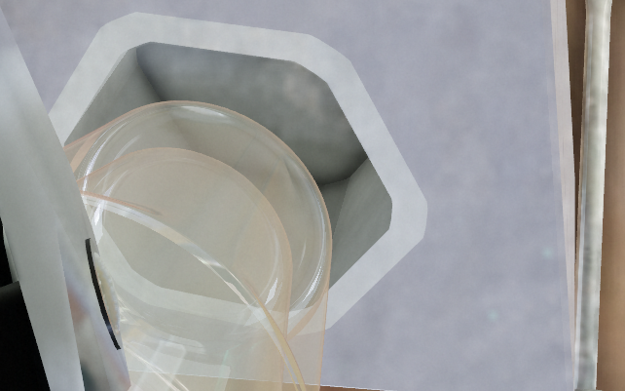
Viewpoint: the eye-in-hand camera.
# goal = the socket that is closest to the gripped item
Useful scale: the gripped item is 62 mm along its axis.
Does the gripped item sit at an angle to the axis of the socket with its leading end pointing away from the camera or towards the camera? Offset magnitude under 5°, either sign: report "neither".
away
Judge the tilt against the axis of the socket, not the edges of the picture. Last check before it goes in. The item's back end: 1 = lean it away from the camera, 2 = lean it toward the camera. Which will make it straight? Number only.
1
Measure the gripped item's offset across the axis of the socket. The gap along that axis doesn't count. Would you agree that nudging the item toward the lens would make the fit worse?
No
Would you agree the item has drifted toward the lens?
No
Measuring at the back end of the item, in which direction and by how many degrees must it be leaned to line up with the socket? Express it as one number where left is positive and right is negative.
-5°
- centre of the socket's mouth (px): (220, 184)
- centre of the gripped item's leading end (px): (200, 221)
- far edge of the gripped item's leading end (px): (155, 318)
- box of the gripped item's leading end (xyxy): [79, 96, 332, 337]
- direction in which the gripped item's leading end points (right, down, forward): [0.35, -0.34, 0.88]
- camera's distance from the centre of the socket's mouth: 14.8 cm
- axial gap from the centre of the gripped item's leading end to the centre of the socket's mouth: 5.1 mm
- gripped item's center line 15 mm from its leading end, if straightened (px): (166, 296)
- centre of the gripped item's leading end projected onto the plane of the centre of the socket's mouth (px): (211, 198)
